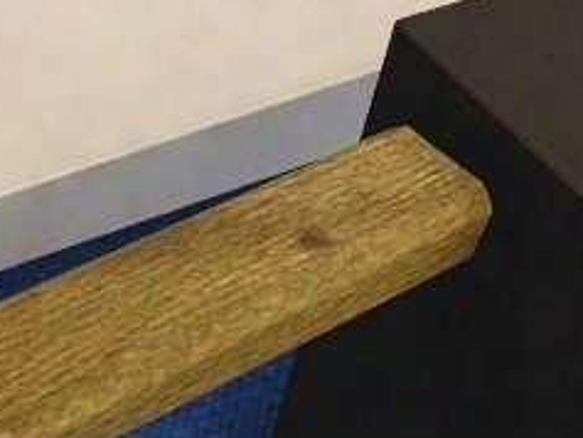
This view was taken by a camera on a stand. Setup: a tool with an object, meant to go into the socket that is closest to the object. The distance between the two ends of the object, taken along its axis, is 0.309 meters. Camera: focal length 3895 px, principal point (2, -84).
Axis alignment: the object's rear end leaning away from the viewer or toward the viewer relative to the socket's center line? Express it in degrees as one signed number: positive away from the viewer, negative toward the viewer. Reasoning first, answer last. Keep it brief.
Leading end at (433, 190)
50 mm back along its center line: (134, 336)
If it were straight, that would be at (83, 307)
The difference has a component of 34.6 px toward the viewer
At about 5.12 px/mm, that's 34.6 / 5.12 = 6.8 mm
Its rear end leans asin(6.8 / 50) = 8° that way, so its leading end points away from the viewer
Answer: -8
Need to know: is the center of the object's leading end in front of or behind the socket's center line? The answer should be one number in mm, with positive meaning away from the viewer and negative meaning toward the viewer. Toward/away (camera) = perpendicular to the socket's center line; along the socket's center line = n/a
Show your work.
Leading end at (433, 190), socket at (479, 199)
Gap along the axis ≈ 4.0 mm
Pushed straight in, it lands at (459, 182)
Its miss has a component of 12.6 px away from the viewer
Scale that way ≈ 5.48 px/mm
Offset = 12.6 / 5.48 = 2.3 mm
Answer: 2.3
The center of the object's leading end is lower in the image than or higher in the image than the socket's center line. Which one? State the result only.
higher
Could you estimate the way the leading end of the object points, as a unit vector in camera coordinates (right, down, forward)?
[0.70, -0.26, 0.66]
